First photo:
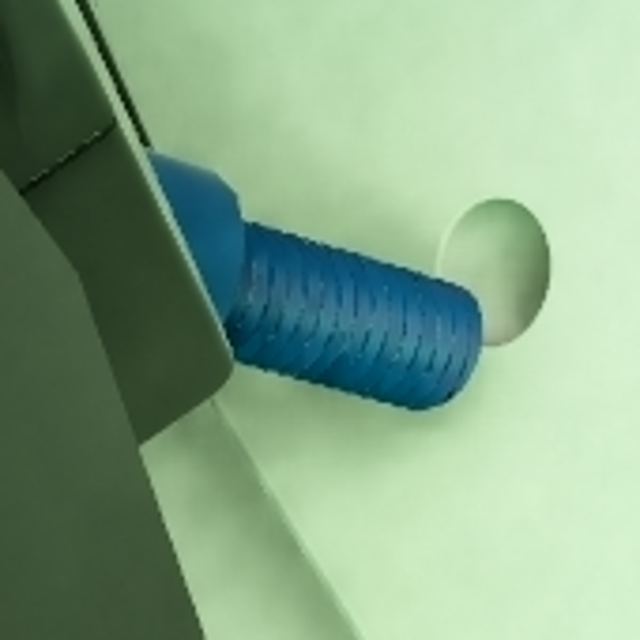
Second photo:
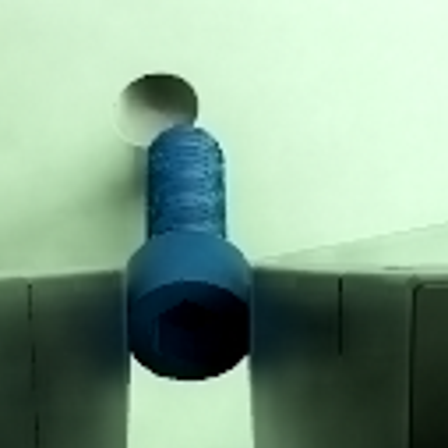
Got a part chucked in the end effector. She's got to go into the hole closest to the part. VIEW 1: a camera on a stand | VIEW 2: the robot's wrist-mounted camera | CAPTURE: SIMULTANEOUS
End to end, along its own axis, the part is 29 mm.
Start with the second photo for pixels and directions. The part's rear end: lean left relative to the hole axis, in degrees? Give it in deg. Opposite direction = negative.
+10

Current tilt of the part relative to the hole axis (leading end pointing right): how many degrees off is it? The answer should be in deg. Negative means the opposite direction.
+10

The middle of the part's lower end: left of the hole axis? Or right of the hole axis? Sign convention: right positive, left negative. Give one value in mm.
+1.5

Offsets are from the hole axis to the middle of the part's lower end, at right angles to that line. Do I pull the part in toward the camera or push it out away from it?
Pull it in toward the camera, 5.0 mm.

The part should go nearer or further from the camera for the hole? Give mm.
Nearer, 5.0 mm.
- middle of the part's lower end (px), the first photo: (438, 348)
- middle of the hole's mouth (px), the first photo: (491, 272)
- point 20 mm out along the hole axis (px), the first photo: (265, 235)
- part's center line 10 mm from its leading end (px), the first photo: (314, 312)
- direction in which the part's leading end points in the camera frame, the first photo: [0.70, 0.23, 0.67]
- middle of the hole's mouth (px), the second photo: (156, 111)
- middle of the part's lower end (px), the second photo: (185, 156)
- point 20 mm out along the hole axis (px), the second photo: (191, 221)
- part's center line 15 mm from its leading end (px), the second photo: (187, 243)
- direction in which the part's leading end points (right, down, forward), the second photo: [-0.06, -0.51, 0.86]
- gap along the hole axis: 2.5 mm
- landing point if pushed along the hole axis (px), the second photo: (181, 143)
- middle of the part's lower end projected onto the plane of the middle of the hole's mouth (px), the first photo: (465, 352)

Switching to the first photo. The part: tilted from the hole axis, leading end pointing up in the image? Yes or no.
no

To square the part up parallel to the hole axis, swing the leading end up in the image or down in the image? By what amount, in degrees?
6° up

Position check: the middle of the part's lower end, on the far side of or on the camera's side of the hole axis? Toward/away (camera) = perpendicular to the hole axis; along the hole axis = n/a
far side
